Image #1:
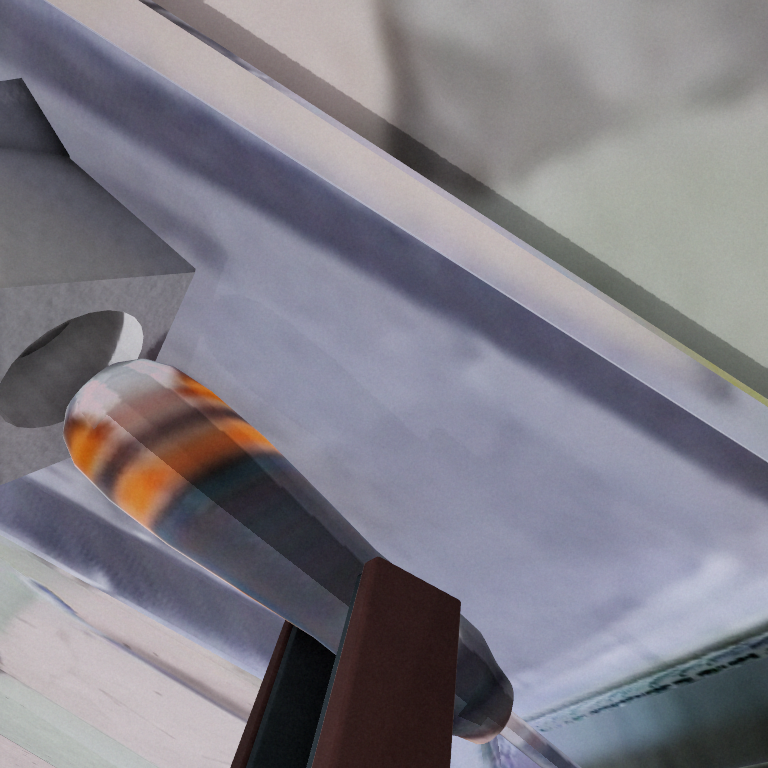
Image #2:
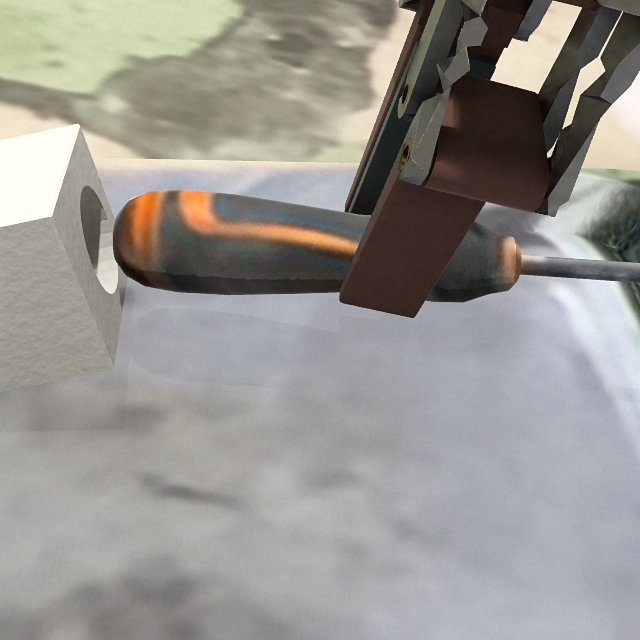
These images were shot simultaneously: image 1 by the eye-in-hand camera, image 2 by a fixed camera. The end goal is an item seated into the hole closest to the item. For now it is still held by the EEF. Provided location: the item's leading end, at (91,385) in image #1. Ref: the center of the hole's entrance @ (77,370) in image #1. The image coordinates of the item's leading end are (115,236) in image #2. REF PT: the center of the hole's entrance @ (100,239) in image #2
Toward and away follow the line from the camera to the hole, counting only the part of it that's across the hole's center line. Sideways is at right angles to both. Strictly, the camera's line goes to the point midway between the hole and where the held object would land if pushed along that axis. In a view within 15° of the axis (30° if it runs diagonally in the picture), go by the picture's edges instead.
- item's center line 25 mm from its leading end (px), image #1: (190,466)
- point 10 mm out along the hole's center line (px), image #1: (110,403)
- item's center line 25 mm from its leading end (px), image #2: (206,242)
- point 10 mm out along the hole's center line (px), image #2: (135,232)
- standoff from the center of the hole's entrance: 4.3 mm
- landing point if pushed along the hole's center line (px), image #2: (99,239)
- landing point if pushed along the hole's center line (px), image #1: (77,371)
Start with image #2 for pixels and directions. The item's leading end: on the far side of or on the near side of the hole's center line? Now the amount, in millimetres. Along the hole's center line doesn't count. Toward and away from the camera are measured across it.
0.1 mm to the near side
